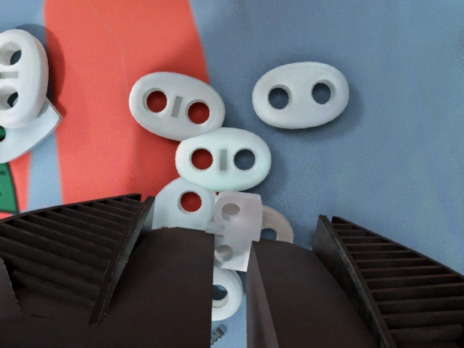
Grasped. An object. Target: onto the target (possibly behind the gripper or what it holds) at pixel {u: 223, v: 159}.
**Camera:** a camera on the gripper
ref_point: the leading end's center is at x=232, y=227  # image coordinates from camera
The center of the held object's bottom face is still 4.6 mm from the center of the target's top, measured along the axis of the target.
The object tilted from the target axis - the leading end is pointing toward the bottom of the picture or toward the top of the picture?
up

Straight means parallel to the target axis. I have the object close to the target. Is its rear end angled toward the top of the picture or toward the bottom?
Bottom

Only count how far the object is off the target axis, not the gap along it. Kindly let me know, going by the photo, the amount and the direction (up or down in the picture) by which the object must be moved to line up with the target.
Up, 15.2 mm

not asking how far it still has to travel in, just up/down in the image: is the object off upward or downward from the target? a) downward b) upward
a
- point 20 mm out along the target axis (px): x=223, y=166
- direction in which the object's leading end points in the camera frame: [0.01, -0.34, 0.94]
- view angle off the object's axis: 25.6°
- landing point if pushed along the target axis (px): x=232, y=224
